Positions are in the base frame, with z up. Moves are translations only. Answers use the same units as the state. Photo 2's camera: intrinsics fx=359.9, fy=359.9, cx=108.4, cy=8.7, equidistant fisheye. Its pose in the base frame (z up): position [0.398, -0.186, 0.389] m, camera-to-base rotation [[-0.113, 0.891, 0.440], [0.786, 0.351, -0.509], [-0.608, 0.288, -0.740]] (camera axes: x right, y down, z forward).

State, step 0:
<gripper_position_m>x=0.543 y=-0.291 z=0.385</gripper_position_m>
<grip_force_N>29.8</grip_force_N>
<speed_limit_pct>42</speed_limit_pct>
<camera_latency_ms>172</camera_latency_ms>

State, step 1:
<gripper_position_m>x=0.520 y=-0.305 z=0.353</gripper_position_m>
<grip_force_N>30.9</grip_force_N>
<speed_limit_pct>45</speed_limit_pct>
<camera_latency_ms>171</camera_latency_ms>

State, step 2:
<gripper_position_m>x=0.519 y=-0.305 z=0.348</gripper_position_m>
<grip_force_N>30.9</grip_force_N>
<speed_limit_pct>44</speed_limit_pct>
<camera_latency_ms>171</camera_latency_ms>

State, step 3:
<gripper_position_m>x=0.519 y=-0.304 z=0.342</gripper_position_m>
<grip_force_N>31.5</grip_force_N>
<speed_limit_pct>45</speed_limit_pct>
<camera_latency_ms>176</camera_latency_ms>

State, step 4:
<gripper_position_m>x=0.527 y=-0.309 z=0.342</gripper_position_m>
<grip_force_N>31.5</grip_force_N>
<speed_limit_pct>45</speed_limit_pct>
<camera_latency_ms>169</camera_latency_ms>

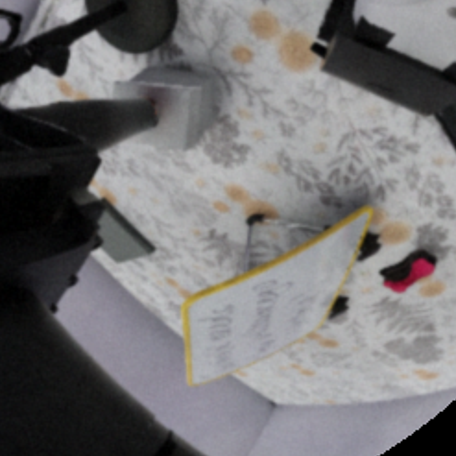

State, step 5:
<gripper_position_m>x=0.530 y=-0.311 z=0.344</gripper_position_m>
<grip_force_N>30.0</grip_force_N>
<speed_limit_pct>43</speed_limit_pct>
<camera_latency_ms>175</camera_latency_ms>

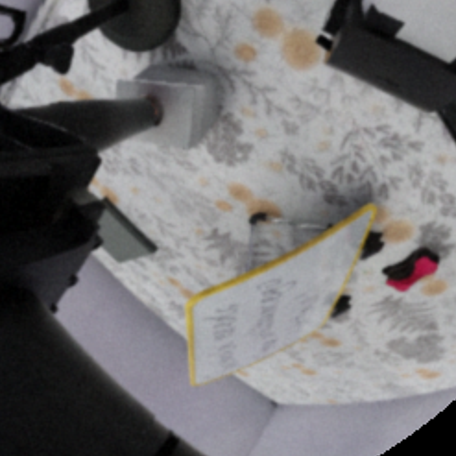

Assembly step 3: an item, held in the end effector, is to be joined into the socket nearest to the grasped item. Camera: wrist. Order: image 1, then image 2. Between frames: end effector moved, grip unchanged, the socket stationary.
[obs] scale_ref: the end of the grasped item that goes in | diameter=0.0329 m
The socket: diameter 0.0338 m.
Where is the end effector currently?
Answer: x=0.530 y=-0.311 z=0.344
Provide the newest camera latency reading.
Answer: 175 ms
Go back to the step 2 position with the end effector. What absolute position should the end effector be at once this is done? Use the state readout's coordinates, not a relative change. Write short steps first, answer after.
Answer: Now at x=0.530 y=-0.311 z=0.344
Move by x=-0.011 y=0.006 z=0.004
x: 0.530 - 0.011 = 0.519
y: -0.311 + 0.006 = -0.305
z: 0.344 + 0.004 = 0.348
So: x=0.519 y=-0.305 z=0.348
